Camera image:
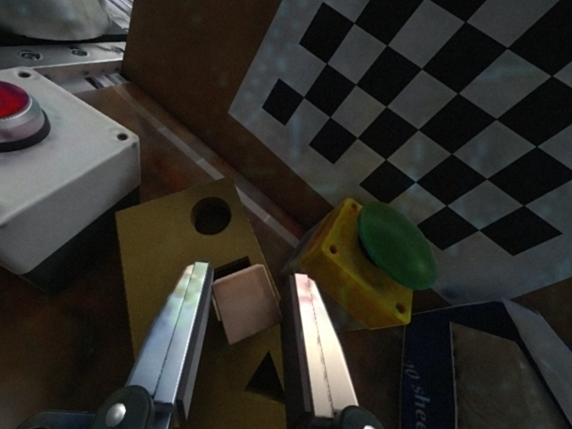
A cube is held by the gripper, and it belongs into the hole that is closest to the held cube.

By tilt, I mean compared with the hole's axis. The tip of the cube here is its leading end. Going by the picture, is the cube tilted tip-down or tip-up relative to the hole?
tip-up
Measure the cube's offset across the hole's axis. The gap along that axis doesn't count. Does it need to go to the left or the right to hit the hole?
left
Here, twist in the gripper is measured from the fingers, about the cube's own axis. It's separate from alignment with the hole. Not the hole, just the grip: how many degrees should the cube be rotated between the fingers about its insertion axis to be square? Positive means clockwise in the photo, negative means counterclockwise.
26.5°
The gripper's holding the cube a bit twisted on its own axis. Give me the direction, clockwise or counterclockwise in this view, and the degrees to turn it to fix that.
Clockwise, 26.5°
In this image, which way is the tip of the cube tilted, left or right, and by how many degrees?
Left, 3.6 degrees
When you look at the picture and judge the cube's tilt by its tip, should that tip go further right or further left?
The tip should go further right.
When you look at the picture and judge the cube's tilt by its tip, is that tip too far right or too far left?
The tip is too far left.
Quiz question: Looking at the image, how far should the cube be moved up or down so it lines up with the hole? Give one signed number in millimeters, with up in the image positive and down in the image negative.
+3.5 mm
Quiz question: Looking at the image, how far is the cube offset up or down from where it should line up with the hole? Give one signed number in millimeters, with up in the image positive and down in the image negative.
-3.5 mm
